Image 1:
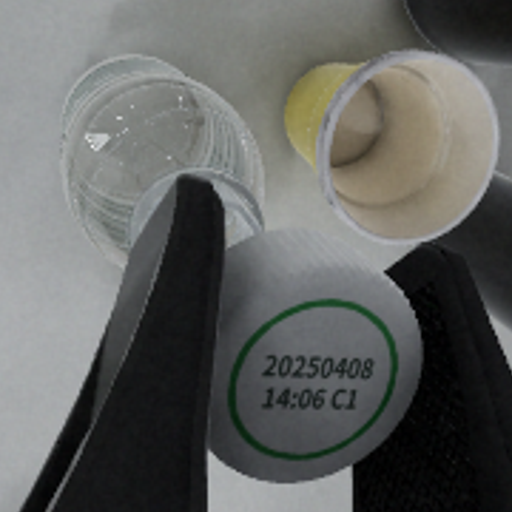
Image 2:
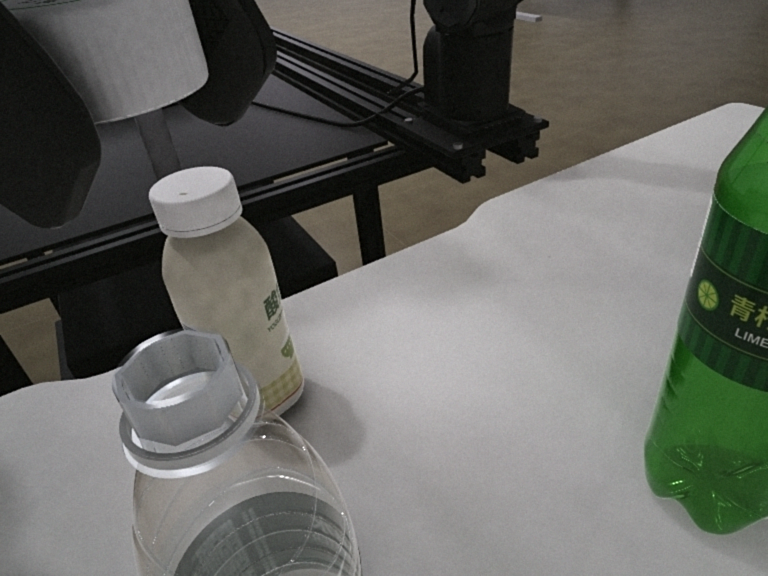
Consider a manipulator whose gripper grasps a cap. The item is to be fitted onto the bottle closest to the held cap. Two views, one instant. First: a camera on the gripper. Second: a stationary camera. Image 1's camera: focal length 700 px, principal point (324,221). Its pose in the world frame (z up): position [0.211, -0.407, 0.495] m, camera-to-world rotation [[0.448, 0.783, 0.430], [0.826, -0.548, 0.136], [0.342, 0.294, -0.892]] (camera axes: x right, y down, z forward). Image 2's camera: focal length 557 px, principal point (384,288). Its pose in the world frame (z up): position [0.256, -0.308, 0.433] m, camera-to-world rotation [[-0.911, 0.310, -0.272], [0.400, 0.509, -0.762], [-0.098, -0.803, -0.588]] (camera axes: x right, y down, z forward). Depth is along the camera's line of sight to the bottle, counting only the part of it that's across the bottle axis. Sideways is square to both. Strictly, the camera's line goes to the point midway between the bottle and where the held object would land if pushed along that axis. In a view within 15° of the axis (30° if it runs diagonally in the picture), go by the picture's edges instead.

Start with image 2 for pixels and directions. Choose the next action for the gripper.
Shift the cap 8 mm left and 5 mm away from the camera. Then push it straight on.
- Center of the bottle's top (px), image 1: (210,254)
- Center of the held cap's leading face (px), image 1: (282,331)
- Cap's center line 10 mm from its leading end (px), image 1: (305,365)
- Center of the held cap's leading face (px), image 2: (109,94)
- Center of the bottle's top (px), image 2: (171,364)
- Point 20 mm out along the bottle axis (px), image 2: (139,291)
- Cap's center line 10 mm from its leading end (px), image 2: (82,25)
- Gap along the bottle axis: 58 mm
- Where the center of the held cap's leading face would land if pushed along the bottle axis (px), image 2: (212,361)
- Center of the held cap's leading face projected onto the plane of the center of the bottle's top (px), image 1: (204,214)
